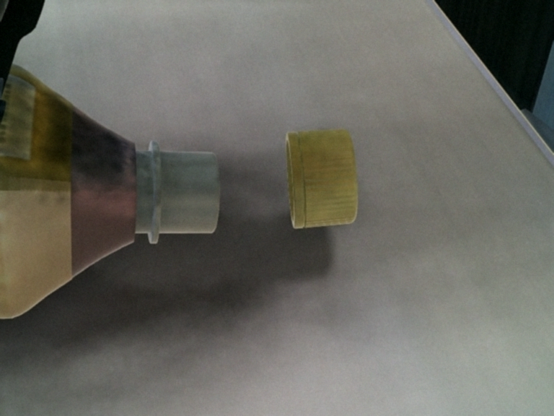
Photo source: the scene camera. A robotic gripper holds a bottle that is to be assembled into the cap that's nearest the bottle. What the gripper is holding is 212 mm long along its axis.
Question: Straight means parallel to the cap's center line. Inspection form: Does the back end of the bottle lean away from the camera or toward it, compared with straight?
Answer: The back end leans 12° toward the camera.
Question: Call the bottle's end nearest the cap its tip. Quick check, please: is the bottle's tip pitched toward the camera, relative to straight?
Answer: No
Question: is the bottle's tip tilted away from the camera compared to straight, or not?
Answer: yes
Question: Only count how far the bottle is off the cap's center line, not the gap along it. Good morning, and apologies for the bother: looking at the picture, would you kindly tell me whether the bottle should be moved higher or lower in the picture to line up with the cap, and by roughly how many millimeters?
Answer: Higher, by 2 mm
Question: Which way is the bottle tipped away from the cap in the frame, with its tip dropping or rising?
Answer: dropping
